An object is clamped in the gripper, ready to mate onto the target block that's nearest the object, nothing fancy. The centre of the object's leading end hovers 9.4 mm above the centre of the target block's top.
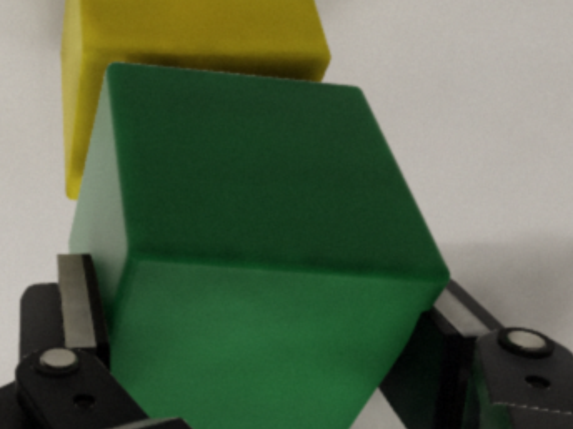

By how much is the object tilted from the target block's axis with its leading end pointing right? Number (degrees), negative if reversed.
-3

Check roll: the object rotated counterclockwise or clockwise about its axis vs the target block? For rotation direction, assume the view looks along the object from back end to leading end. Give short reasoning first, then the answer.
Across its leading end, its midline runs from [85, 157] to [318, 178]
Matched to the target block, that would run from [83, 165] to [321, 171]
So it's rolled about 5° clockwise
=> Clockwise

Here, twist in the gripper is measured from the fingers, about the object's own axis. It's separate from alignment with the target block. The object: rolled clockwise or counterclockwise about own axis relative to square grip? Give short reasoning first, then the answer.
Across its leading end, its midline runs from [85, 157] to [318, 178]
Square in the fingers, that would run from [83, 171] to [323, 165]
So it's rolled about 9° clockwise
=> Clockwise

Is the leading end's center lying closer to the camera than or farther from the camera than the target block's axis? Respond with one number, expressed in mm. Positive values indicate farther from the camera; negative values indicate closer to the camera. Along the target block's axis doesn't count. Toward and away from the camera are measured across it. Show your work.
Leading end at [203, 168], target block at [187, 137]
Gap along the axis ≈ 9.4 mm
Pushed straight on, it lands at [198, 134]
Its miss has a component of 1.9 px closer to the camera
Scale that way ≈ 2.98 px/mm
Offset = 1.9 / 2.98 = 0.6 mm
=> -0.6

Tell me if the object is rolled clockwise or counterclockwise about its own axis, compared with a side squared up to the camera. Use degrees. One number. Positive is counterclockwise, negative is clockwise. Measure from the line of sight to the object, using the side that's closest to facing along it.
-24

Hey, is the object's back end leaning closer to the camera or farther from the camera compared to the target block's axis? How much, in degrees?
10° closer

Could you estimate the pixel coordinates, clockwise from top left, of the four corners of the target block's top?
[82, 50], [335, 57], [269, 207], [65, 203]

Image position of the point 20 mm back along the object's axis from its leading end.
[219, 237]

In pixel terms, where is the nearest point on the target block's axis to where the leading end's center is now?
[192, 172]

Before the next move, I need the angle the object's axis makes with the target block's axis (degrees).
10
